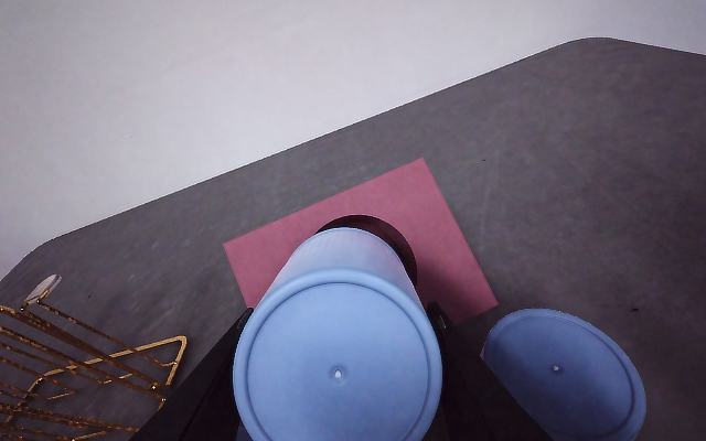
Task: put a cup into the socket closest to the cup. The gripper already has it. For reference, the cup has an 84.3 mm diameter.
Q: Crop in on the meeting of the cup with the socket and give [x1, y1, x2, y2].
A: [180, 141, 480, 441]
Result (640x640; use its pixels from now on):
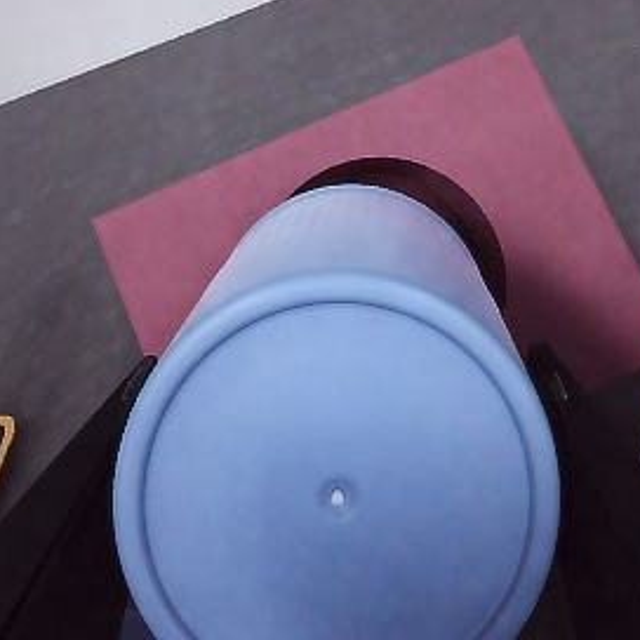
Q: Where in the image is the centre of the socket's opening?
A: [380, 281]
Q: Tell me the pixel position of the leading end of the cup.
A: [351, 321]
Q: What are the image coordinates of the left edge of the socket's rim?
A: [253, 281]
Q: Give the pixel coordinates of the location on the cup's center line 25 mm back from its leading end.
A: [349, 341]
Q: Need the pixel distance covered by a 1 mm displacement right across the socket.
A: 2.9
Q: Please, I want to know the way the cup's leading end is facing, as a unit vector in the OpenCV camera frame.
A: [-0.01, 0.05, 1.00]
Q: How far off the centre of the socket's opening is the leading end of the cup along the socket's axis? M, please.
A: Can't tell exactly when looking along the axis: probably 0.0090 to 0.0300 m. A look from the side would settle it.
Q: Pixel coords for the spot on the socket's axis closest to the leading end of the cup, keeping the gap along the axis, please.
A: [383, 283]
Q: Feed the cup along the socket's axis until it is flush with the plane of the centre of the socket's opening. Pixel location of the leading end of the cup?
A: [351, 316]
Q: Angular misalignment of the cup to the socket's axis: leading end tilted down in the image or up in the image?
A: Up
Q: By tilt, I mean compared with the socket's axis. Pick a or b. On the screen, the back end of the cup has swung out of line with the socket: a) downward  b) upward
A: a
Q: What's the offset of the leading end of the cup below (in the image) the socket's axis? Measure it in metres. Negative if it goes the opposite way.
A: 0.0116
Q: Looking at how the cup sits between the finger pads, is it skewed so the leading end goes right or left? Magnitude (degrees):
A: 1° left
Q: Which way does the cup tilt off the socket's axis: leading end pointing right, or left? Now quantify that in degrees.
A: 1° right
